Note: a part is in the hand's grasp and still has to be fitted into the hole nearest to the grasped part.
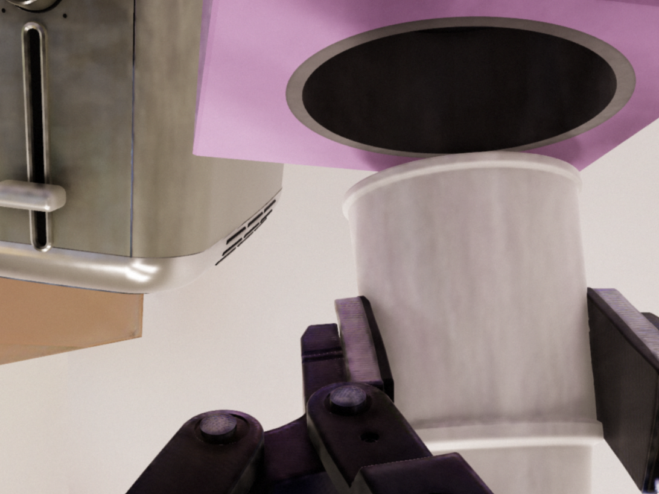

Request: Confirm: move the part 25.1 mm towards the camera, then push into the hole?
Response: Not yet. Swing the part's back end 5° left, pivoting on its leading end. Then make that move, and push it straight in.
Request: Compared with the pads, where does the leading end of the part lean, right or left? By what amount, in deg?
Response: 1° left
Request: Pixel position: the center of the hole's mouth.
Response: (454, 100)
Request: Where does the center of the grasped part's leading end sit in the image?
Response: (459, 193)
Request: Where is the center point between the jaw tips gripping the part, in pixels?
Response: (468, 331)
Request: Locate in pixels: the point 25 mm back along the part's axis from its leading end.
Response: (471, 318)
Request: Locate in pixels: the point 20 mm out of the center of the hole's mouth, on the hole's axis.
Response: (454, 212)
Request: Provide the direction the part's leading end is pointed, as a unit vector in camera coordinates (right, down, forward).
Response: [-0.04, -0.97, 0.24]
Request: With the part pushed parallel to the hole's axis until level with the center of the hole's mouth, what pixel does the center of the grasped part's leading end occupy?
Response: (458, 152)
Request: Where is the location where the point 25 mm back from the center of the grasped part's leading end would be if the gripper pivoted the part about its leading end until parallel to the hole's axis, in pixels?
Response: (459, 318)
